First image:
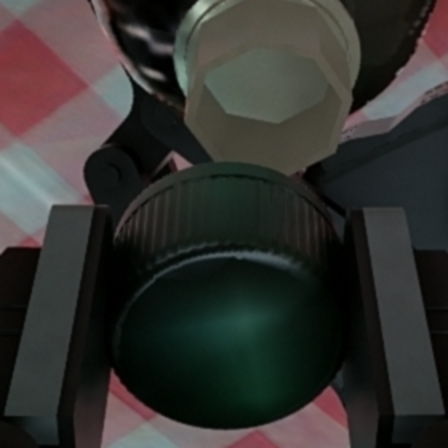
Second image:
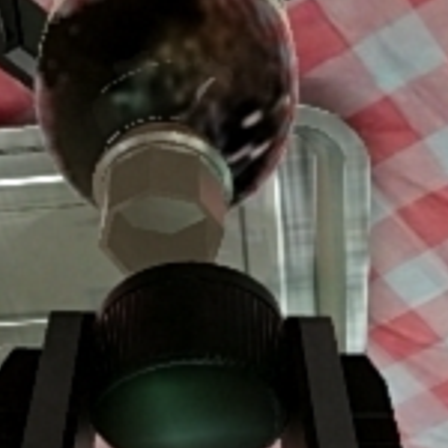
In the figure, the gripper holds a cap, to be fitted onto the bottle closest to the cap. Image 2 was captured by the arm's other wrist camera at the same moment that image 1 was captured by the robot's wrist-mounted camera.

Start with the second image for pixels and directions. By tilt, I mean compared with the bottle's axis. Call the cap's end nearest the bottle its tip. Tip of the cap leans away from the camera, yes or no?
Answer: No
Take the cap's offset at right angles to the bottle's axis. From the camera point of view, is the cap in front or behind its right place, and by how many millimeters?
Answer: In front, 6.0 mm
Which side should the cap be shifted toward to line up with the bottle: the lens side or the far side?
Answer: the far side
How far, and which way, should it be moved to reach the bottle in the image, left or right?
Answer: 5.3 mm left
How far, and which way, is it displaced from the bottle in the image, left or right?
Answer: 5.3 mm right
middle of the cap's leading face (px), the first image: (227, 258)
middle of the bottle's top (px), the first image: (268, 111)
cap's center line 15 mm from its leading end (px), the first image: (227, 331)
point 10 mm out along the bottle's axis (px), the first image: (268, 149)
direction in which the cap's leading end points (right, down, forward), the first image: [-0.06, -0.51, 0.86]
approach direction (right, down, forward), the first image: [-0.05, -0.56, 0.82]
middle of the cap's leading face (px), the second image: (190, 324)
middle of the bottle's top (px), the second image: (161, 239)
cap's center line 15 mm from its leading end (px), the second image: (190, 407)
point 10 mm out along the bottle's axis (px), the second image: (160, 277)
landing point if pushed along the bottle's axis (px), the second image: (189, 215)
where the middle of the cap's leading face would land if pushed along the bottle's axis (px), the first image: (231, 145)
